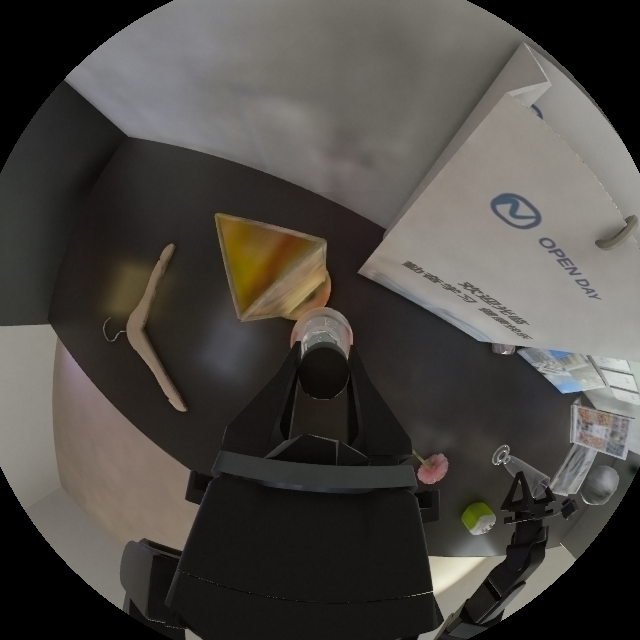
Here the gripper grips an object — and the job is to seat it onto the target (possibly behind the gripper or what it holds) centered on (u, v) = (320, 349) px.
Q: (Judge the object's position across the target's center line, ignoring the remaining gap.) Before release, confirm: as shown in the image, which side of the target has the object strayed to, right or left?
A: Right

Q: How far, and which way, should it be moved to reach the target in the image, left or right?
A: 3 mm left

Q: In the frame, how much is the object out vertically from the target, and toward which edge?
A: 7 mm, toward the bottom edge

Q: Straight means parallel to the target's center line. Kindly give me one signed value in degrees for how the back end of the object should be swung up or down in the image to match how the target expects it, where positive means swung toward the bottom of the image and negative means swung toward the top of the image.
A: -5°

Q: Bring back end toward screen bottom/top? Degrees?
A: Toward screen top, 5°
